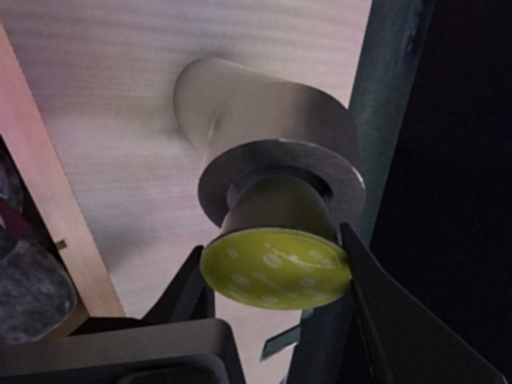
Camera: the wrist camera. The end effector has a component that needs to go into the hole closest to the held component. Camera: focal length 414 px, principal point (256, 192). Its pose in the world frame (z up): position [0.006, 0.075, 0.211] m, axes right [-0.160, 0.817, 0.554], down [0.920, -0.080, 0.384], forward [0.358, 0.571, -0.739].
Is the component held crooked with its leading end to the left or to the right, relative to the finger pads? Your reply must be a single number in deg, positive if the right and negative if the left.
+6

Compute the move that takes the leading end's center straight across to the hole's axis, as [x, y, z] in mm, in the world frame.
[7.6, 3.3, -2.7]

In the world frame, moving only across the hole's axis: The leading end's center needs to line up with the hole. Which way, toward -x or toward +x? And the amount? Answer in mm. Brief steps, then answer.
Move to the right ≈ -0.2 mm, along [-0.14, 0.78, 0.61]
Move away from the viewer ≈ 8.7 mm, along [0.87, 0.39, -0.30]
x: -0.2 × -0.14 + 8.7 × 0.87 = 7.6 mm
Answer: 7.6 mm +x

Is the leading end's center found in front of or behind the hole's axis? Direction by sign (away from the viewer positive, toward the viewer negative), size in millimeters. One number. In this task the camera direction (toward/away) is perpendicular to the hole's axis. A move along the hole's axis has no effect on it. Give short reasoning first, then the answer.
Leading end at (280, 198), hole at (280, 202)
Gap along the axis ≈ 5.1 mm
Pushed straight in, it lands at (281, 189)
Its miss has a component of 13.6 px toward the viewer
Scale that way ≈ 1.56 px/mm
Offset = 13.6 / 1.56 = 8.7 mm
Answer: -8.7

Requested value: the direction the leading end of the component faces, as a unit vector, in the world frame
[-0.46, 0.51, -0.73]
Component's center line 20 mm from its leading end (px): (278, 239)
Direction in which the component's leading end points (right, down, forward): [0.08, -0.74, 0.66]
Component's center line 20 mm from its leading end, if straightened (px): (278, 239)
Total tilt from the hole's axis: 1°
